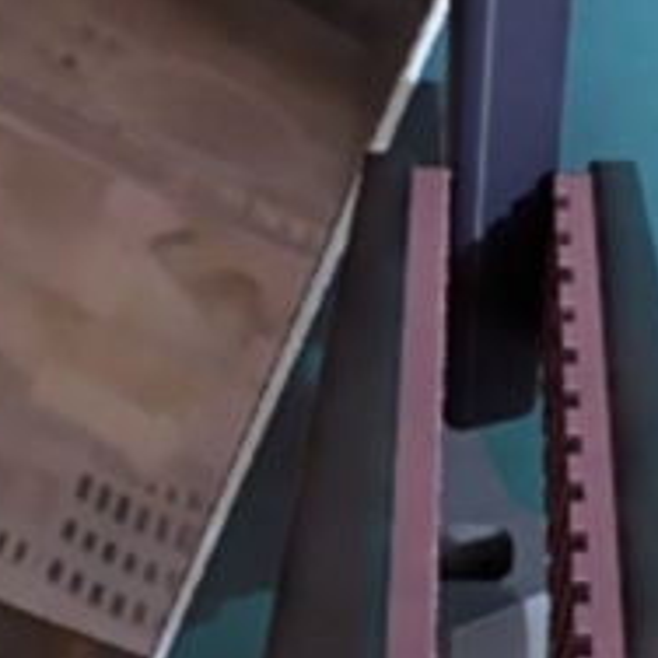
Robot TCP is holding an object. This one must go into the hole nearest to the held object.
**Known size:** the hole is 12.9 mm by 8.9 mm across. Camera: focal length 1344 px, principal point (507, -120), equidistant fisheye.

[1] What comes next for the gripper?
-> Twist the object 22 degrees clockwise, as seen from its tail end. Shift the object 2.8 mm left. Then push it straight in.
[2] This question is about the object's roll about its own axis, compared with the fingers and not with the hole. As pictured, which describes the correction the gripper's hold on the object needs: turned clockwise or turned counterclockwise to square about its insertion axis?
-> It needs to be turned clockwise.
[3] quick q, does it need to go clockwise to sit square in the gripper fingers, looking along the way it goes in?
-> yes
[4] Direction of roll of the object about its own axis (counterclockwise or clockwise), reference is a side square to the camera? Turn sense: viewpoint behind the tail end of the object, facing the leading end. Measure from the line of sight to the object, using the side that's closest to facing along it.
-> Counterclockwise
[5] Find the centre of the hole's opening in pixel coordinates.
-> (453, 552)
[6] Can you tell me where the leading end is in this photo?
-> (484, 414)
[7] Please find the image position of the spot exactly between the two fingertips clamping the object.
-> (495, 256)
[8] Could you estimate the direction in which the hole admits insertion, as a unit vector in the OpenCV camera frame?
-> [-0.03, 0.96, 0.29]
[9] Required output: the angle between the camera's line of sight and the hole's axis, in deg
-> 44 degrees
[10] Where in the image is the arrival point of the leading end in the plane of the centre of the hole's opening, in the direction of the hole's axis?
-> (479, 553)
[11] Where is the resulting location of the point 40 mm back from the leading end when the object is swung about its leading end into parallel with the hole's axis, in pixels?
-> (497, 49)
